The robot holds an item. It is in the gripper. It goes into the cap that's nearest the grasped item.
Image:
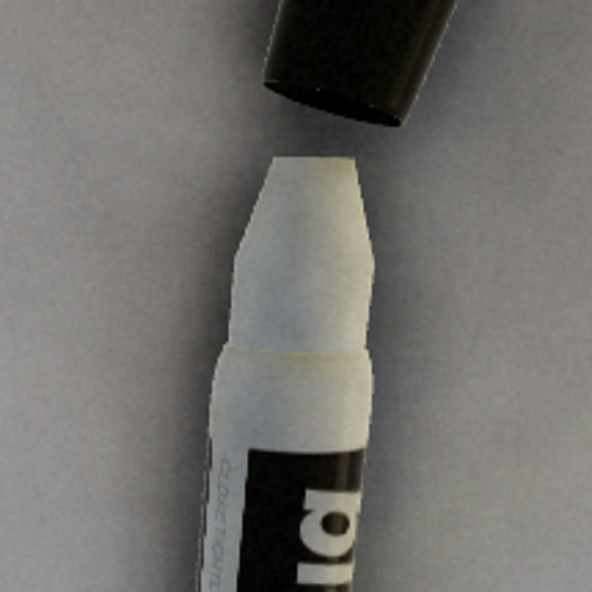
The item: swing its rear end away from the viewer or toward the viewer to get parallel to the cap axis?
Toward
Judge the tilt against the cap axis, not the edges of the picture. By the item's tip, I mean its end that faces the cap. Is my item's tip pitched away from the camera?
No.
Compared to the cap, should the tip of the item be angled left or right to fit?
Right.
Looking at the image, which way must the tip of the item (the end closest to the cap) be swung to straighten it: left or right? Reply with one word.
right
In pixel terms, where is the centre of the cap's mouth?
[333, 101]
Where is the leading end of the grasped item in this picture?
[313, 158]
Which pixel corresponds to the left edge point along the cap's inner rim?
[263, 80]
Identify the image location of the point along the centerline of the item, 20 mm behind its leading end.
[294, 358]
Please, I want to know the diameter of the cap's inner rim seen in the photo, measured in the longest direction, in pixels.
146
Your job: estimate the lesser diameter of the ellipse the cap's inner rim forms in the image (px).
20
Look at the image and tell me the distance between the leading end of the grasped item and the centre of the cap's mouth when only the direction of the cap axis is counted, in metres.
0.006
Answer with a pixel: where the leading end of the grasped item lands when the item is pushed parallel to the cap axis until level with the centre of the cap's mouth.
[332, 101]
